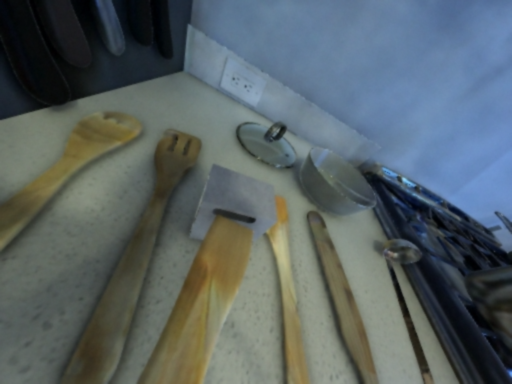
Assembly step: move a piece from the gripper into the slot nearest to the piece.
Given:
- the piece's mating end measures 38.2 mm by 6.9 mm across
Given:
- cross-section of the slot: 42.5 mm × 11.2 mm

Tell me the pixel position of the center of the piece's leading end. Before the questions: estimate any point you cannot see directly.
(235, 223)
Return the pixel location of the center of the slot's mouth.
(234, 216)
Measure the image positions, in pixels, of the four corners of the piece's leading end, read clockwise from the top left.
(217, 212), (254, 229), (251, 233), (215, 217)
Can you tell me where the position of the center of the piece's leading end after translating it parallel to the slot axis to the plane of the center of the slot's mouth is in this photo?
(235, 218)
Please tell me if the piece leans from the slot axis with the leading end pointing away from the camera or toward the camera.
Away
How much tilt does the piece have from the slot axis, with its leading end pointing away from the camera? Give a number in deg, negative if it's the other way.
24
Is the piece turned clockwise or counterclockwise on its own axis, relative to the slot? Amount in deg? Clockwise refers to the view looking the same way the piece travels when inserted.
Clockwise, 1 degree
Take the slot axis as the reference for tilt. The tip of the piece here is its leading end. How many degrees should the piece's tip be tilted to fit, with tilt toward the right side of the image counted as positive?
-6°
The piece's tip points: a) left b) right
b
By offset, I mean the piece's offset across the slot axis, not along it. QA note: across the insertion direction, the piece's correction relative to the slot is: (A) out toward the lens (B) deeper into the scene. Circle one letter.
A
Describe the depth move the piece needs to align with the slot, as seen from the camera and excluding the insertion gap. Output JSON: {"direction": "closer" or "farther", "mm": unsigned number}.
{"direction": "closer", "mm": 3}
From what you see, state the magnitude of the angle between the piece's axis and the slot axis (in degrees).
25 degrees
